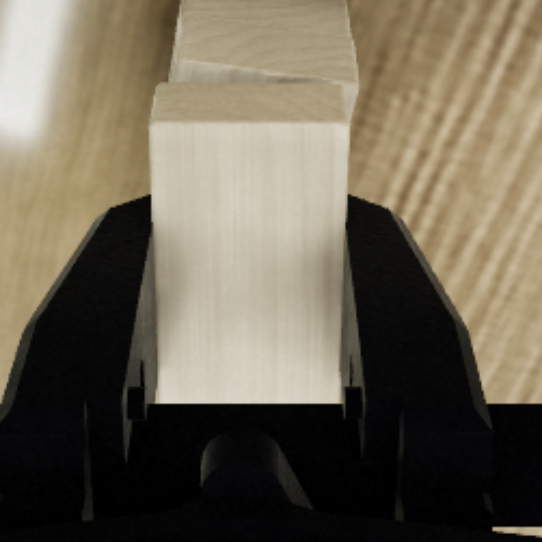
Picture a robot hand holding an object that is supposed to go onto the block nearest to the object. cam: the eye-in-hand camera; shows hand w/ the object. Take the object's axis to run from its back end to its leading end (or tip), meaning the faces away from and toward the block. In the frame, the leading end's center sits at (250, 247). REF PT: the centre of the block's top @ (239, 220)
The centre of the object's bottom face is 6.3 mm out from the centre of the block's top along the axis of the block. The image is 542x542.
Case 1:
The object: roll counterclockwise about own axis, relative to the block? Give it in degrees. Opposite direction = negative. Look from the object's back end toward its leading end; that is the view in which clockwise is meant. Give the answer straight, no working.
9.2
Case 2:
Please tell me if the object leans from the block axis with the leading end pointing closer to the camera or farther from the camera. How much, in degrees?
Farther, 9.6°
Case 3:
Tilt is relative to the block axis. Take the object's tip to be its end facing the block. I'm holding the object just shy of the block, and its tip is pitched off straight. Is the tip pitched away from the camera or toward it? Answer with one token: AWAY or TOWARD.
AWAY
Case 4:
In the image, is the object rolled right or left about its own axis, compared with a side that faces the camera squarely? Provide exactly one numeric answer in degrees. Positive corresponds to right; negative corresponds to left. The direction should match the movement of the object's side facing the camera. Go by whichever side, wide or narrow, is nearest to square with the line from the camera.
-1.3
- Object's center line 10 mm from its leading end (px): (249, 284)
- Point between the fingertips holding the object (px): (250, 261)
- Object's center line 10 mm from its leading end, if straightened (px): (250, 293)
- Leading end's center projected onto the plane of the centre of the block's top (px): (250, 221)
